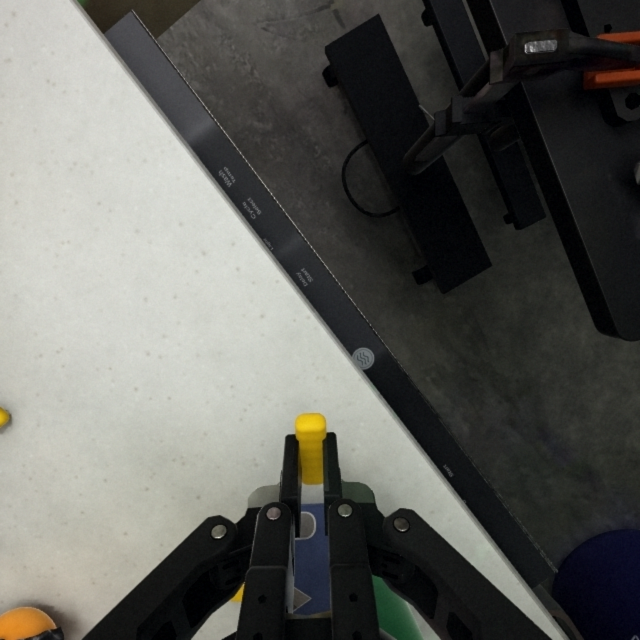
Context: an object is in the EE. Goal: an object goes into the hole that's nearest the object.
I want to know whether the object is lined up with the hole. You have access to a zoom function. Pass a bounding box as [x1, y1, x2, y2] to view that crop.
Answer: [200, 440, 370, 610]
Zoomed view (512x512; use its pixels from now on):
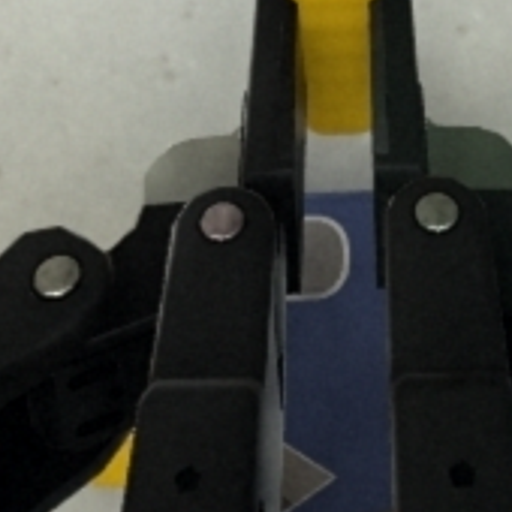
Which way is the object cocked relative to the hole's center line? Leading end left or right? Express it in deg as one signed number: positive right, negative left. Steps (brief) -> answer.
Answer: Leading end at (341, 117)
30 mm back along its center line: (336, 3)
If it were straight, that would be at (336, 9)
The difference has a component of 0.1 px right
At about 6.66 px/mm, that's 0.1 / 6.66 = 0.0 mm
Its back end leans asin(0.0 / 30) = 0° that way
Answer: 0
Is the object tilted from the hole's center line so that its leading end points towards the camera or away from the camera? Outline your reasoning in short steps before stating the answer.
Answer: Leading end at (341, 117)
30 mm back along its center line: (336, 3)
If it were straight, that would be at (336, 9)
The difference has a component of 5.9 px away from the camera
At about 5.74 px/mm, that's 5.9 / 5.74 = 1.0 mm
Its back end leans asin(1.0 / 30) = 2° that way, so its leading end points towards the camera
Answer: towards
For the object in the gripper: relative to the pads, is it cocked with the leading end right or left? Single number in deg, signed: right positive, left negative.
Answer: 0
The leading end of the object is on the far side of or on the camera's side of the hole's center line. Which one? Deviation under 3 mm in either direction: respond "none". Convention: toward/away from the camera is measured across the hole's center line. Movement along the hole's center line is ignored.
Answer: far side
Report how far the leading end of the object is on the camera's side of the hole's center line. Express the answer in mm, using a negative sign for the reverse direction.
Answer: -5.8
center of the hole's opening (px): (295, 257)
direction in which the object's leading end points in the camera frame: [0.02, 0.81, 0.58]
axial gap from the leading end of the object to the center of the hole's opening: 34.8 mm
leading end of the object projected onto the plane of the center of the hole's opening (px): (346, 218)
